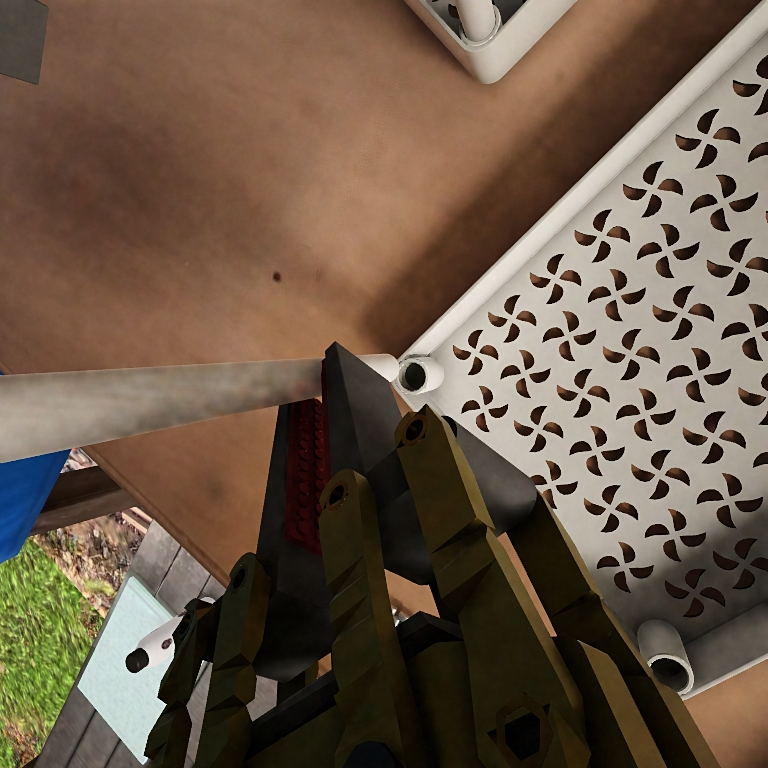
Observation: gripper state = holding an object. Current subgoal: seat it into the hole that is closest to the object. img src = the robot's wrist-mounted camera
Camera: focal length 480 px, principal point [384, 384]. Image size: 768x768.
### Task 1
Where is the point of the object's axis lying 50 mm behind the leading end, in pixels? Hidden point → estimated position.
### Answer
[328, 375]
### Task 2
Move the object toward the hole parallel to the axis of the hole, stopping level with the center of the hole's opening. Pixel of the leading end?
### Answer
[394, 367]
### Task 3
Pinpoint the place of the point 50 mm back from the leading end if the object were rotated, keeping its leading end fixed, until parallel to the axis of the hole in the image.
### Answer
[327, 373]
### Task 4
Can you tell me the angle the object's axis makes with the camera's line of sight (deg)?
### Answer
22 deg
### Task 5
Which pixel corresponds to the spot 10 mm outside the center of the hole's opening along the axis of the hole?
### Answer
[403, 377]
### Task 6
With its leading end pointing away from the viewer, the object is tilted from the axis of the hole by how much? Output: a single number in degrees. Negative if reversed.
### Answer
0
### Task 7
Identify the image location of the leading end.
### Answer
[385, 368]
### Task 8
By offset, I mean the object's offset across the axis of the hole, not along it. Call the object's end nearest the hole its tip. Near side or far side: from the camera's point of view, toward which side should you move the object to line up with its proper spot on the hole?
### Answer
Near side
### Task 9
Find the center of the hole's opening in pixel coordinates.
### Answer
[411, 376]
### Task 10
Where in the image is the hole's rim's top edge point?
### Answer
[409, 362]
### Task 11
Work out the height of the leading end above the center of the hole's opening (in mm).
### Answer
10.1 mm
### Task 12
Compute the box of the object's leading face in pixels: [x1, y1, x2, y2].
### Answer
[372, 353, 399, 382]
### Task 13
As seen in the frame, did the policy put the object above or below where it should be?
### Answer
Above
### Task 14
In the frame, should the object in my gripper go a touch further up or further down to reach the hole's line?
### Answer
down
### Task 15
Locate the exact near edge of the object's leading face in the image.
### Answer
[399, 366]
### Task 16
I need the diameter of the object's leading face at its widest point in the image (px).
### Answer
29 px
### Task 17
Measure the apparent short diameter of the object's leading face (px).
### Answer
27 px
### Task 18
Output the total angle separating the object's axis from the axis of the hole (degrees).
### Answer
1 deg
